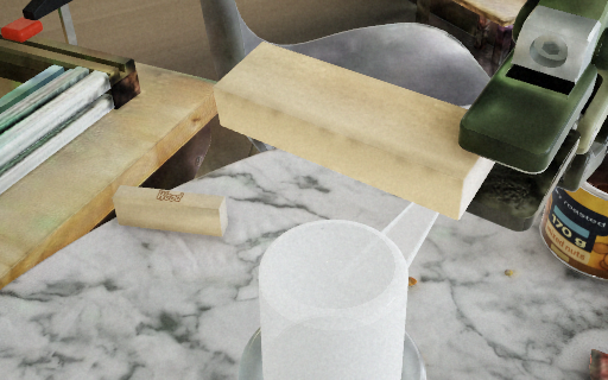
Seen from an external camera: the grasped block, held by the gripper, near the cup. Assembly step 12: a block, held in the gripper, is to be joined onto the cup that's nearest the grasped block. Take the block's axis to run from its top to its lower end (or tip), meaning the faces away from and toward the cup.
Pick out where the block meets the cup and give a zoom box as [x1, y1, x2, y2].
[180, 20, 540, 380]
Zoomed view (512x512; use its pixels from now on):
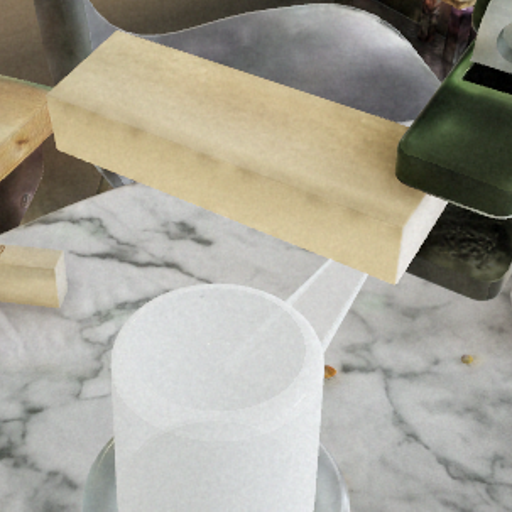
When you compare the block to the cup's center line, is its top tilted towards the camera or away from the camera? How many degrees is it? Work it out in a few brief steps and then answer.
If it were straight, the block would be seen about 56° from end-on
It's seen about 47° from end-on
Its top leans 56 - 47 = 9° towards the camera, so its lower end points away from the camera
Final answer: Towards, 9°
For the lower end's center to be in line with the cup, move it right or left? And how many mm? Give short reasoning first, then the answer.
Lower end at [244, 174], cup at [216, 345]
Gap along the axis ≈ 34.4 mm
Pushed straight on, it lands at [240, 305]
Its miss has a component of 22.9 px right
Scale that way ≈ 4.73 px/mm
Offset = 22.9 / 4.73 = 4.8 mm
Final answer: Left, 4.8 mm
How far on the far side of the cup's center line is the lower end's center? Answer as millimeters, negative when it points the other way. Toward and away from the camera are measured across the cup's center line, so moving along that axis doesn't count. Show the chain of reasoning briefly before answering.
Lower end at [244, 174], cup at [216, 345]
Gap along the axis ≈ 34.4 mm
Pushed straight on, it lands at [240, 305]
Its miss has a component of 40.5 px away from the camera
Scale that way ≈ 3.23 px/mm
Offset = 40.5 / 3.23 = 12.5 mm
Final answer: 12.5
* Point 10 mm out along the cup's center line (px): [217, 309]
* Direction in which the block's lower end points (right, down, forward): [0.06, 0.68, 0.73]
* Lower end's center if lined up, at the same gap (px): [218, 211]
